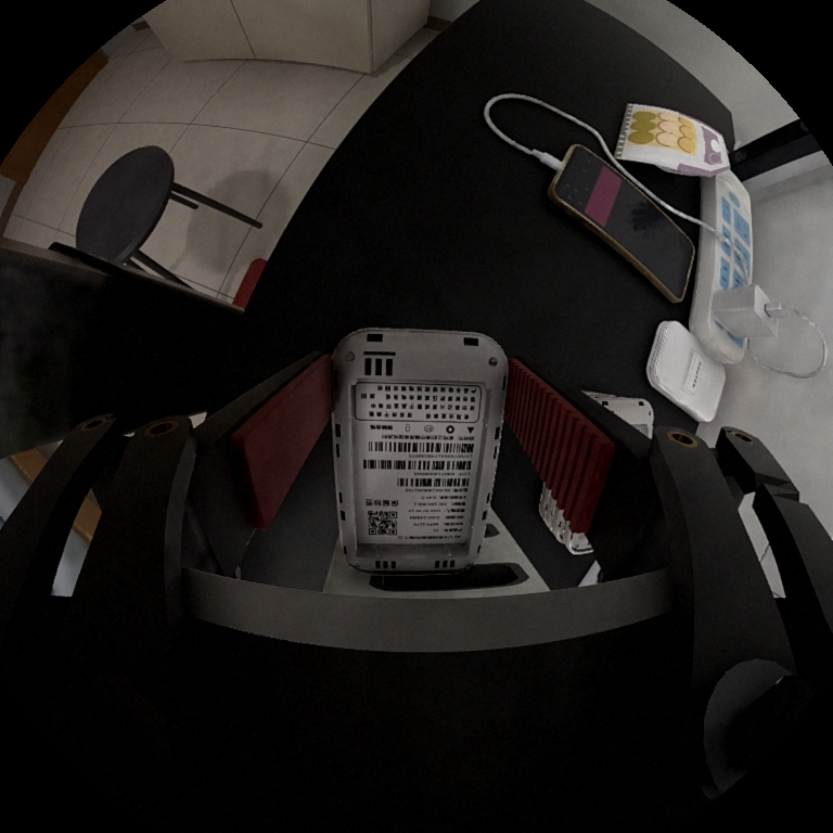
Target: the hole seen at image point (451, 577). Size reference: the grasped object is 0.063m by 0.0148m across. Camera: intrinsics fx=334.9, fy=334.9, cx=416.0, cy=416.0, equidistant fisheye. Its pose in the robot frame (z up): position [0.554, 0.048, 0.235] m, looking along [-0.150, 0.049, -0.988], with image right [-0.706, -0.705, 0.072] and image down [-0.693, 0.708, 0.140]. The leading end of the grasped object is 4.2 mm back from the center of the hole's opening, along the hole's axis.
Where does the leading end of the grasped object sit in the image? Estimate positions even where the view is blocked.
[410, 569]
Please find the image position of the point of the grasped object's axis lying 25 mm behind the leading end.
[412, 529]
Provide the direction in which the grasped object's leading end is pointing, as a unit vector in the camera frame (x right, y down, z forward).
[-0.04, 0.95, 0.32]
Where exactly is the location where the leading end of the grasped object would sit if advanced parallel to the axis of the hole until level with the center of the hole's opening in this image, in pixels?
[410, 576]
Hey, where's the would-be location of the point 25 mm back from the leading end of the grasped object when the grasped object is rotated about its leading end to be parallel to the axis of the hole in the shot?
[412, 524]
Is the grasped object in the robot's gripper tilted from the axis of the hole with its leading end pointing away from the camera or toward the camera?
away
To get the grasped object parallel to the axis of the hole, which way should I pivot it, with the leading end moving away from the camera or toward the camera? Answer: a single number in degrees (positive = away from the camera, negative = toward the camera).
-11
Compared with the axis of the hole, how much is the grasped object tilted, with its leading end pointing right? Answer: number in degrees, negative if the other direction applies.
-1
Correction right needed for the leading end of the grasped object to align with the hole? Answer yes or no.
yes
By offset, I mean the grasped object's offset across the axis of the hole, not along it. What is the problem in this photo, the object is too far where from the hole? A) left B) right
A
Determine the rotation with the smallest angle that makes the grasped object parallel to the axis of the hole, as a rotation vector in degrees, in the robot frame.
[8, 7, 0]
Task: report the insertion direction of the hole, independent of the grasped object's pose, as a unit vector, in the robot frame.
[-0.68, 0.73, 0.00]
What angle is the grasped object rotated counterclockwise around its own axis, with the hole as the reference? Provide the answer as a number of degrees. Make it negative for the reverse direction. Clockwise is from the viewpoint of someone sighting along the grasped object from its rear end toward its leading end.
0
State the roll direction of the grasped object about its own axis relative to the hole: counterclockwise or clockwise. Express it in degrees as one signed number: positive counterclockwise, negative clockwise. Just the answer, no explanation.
0
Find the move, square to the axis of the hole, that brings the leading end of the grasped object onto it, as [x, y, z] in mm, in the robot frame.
[-14.5, -13.4, 1.5]
